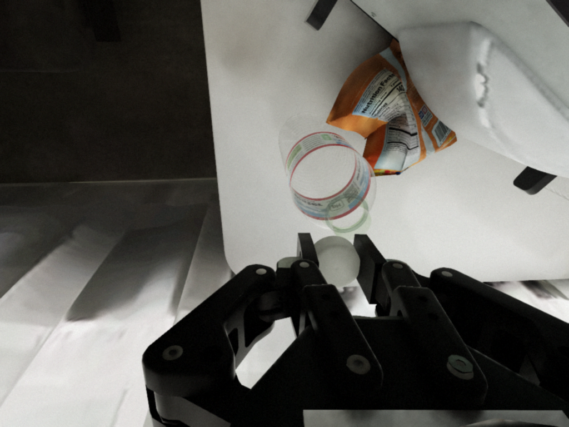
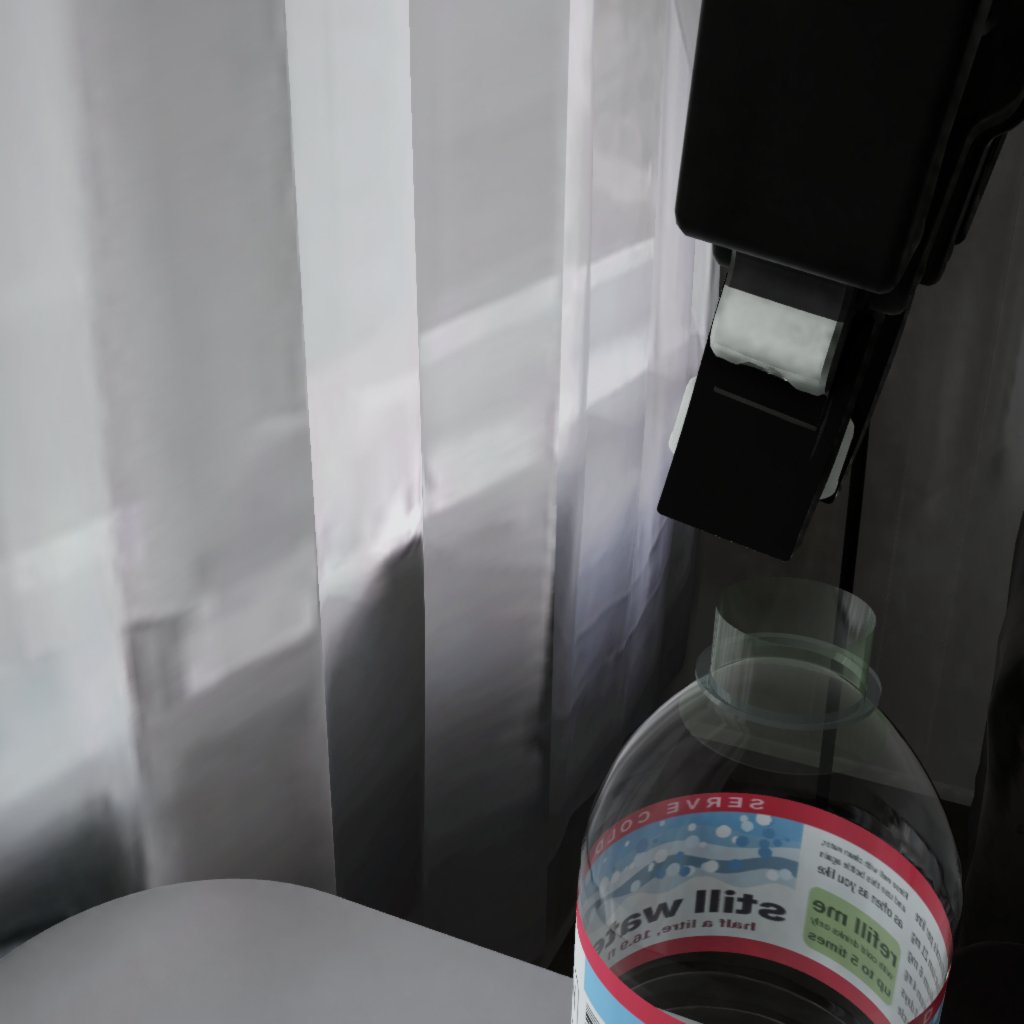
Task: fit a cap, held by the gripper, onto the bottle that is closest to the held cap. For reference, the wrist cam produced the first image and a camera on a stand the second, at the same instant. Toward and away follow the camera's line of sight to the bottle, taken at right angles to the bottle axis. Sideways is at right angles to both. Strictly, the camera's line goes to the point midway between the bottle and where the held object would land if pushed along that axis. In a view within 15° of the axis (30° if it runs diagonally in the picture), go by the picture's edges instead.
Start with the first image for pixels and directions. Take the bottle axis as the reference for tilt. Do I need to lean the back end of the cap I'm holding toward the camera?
No.
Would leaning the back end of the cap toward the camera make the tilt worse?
Yes
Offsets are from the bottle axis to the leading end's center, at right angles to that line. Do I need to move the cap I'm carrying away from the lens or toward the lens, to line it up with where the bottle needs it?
I need to move it toward the lens.
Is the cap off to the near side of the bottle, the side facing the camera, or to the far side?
far
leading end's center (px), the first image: (332, 258)
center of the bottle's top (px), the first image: (346, 214)
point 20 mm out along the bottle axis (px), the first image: (356, 232)
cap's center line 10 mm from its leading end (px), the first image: (335, 266)
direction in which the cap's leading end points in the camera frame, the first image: [-0.03, -0.33, 0.94]
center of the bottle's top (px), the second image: (787, 673)
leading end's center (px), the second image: (751, 463)
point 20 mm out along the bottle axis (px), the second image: (800, 556)
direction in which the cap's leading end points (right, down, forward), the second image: [-0.21, 0.90, 0.39]
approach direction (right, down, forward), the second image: [-0.01, 0.93, 0.37]
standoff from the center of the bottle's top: 28.2 mm
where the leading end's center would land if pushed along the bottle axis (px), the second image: (737, 619)
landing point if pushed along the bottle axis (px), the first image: (322, 230)
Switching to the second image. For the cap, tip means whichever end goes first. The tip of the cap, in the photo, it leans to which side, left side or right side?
left
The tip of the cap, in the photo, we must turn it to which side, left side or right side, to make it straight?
right
